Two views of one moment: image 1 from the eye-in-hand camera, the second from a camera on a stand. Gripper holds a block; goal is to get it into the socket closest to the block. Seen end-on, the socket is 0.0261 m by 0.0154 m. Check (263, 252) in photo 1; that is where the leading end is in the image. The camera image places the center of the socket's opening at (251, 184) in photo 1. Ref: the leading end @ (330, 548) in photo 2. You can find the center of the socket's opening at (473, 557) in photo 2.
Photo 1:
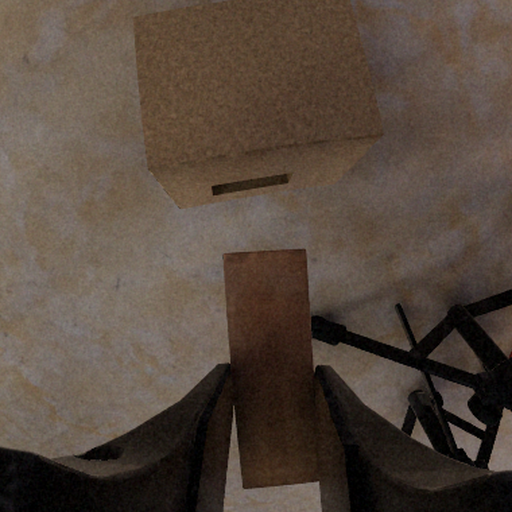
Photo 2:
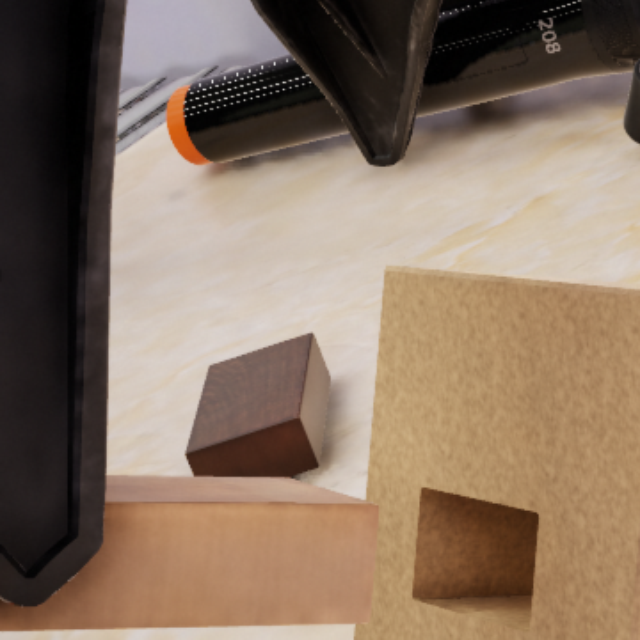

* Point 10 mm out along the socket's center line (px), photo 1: (256, 214)
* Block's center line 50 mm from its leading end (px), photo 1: (273, 406)
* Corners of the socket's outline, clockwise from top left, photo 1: (210, 186), (293, 172), (288, 183), (213, 195)
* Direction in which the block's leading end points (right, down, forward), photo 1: [-0.06, -1.00, -0.04]
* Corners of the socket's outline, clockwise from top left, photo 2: (421, 486), (539, 512), (529, 633), (411, 599)
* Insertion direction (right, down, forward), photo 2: [0.78, 0.07, 0.63]
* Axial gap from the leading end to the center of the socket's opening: 22 mm
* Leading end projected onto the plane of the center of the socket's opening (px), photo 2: (473, 545)
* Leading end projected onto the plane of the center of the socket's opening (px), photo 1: (251, 183)
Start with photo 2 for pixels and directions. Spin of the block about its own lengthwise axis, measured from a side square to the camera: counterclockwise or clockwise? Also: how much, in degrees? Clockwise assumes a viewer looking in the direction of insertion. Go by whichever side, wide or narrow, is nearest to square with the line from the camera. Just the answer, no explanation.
Clockwise, 9°
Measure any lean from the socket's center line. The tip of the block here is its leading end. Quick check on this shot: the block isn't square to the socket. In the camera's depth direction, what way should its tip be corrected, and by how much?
Away from the camera, 7°
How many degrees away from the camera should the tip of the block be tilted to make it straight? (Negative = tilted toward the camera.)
7°
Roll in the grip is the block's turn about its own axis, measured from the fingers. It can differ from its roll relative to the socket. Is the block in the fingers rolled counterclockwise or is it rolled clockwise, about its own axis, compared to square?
Clockwise
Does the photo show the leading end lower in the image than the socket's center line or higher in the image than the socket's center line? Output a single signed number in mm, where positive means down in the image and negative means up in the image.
-2
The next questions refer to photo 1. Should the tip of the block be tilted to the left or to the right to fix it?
The tip should be tilted to the left.
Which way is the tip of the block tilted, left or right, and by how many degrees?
Right, 7 degrees
